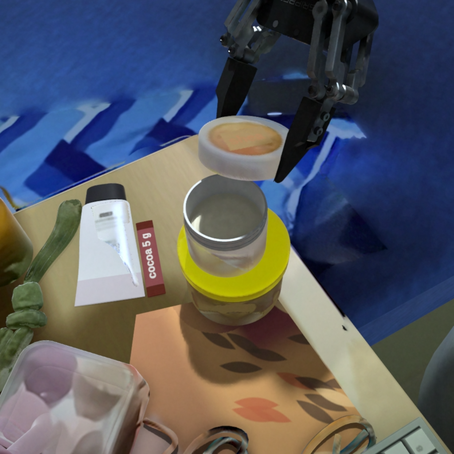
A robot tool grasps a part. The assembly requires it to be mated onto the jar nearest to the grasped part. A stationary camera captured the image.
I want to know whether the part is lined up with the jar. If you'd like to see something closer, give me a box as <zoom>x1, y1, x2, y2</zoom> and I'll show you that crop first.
<zoom>90, 80, 330, 320</zoom>
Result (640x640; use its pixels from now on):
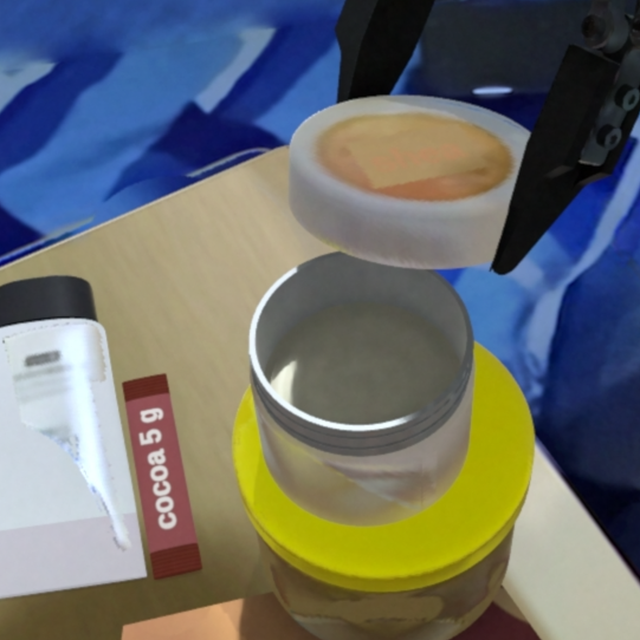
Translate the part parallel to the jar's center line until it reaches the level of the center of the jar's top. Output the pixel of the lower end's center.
[414, 261]
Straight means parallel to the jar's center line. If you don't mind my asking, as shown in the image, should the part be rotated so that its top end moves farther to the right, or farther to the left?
Its top end should move 5° farther to the left.
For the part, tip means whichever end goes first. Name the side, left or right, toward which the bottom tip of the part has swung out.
left
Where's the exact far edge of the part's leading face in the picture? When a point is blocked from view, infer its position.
[408, 144]
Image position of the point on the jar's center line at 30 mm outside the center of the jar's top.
[357, 267]
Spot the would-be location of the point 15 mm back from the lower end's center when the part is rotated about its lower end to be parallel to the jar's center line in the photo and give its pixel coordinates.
[416, 163]
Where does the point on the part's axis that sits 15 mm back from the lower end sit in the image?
[420, 152]
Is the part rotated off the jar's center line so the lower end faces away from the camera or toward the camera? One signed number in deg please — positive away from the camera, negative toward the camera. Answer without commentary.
-20
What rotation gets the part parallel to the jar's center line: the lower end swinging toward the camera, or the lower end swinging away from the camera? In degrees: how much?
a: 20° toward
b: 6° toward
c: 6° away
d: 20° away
d
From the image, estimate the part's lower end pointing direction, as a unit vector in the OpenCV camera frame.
[-0.06, 0.80, 0.60]
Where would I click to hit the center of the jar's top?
[360, 335]
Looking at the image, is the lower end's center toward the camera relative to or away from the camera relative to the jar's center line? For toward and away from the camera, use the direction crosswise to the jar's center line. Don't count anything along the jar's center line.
Away
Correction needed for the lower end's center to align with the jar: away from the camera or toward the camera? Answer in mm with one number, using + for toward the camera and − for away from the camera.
25.8
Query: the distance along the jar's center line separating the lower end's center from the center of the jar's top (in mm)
25.4 mm
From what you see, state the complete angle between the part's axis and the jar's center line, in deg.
20°
